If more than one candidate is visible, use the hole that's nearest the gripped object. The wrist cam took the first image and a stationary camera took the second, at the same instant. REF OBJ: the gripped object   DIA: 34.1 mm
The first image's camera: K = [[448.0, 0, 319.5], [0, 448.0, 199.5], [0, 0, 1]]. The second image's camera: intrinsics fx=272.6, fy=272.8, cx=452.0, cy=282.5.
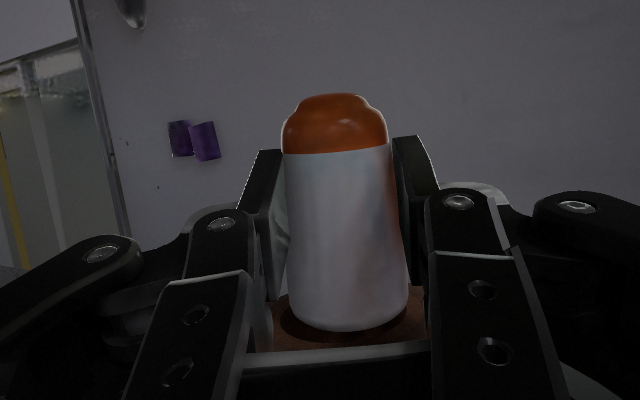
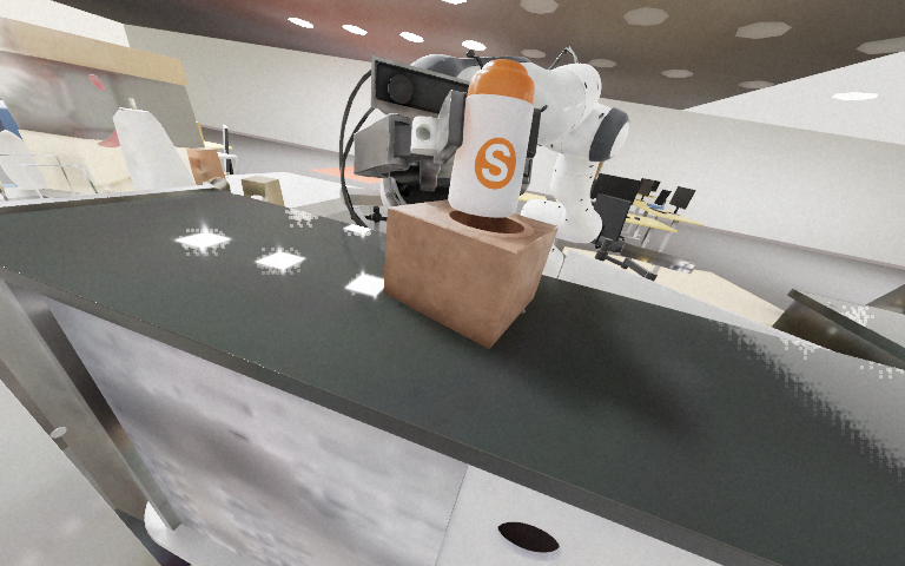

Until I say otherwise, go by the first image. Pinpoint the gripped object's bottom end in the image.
(349, 307)
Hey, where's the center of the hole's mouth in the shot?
(342, 312)
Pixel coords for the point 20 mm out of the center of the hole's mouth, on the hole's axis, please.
(335, 248)
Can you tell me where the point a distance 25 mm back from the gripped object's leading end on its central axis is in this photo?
(341, 224)
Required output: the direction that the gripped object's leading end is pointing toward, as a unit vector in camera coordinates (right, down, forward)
[0.10, 0.97, 0.21]
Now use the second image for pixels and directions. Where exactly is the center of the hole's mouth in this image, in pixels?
(486, 220)
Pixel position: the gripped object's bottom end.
(480, 211)
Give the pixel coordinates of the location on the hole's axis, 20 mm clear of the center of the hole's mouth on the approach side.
(496, 178)
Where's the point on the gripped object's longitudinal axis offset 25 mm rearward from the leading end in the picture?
(490, 157)
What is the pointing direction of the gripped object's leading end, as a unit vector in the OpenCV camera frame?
[-0.13, 0.90, 0.42]
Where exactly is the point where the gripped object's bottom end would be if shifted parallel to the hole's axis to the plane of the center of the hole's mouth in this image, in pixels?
(479, 217)
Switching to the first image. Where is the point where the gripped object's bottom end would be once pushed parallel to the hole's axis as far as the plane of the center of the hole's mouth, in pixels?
(350, 317)
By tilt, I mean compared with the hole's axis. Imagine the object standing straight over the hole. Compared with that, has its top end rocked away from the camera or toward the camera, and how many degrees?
Toward the camera, 3 degrees.
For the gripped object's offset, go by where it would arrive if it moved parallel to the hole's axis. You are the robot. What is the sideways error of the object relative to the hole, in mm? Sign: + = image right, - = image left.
+2.2 mm
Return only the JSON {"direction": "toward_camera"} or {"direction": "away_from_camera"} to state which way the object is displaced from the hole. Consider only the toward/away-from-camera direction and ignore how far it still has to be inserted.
{"direction": "toward_camera"}
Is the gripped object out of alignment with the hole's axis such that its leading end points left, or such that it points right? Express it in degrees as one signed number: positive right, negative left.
-1
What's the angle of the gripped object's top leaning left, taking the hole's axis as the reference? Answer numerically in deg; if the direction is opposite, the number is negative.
-1
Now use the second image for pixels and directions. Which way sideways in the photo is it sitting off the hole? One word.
left
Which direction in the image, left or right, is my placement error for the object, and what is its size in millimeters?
Left, 3.9 mm
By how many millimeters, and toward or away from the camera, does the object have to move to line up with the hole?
3.3 mm toward the camera.
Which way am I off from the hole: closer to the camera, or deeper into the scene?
Deeper into the scene.
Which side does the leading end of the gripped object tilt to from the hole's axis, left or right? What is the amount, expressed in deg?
right, 2°
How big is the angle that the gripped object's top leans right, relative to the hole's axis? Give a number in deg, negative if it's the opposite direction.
-2
